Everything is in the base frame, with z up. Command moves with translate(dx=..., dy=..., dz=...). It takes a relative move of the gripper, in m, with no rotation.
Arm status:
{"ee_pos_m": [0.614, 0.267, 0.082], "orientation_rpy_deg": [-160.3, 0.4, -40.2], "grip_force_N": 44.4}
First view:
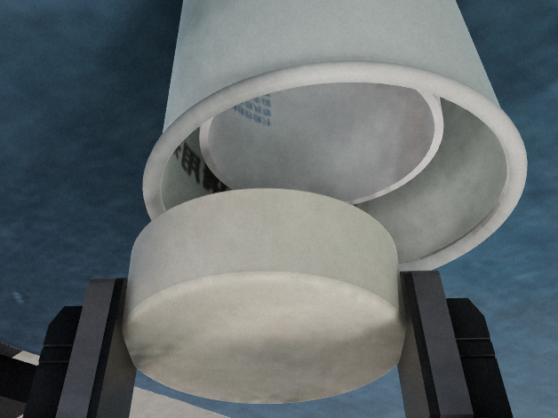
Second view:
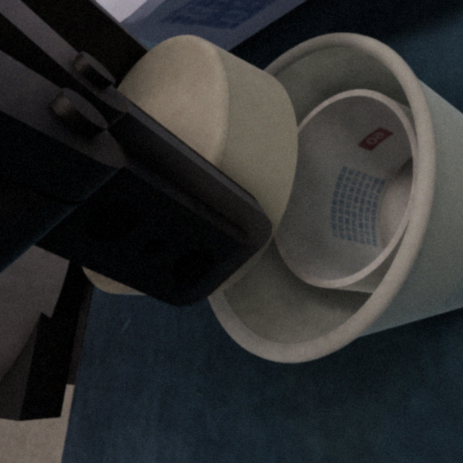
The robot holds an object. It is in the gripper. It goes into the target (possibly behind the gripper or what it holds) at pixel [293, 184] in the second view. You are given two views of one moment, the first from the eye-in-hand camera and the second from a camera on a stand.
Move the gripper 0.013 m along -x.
translate(dx=-0.013, dy=0.000, dz=0.000)

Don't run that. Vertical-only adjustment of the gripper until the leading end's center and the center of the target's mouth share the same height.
translate(dx=0.000, dy=0.000, dz=-0.008)
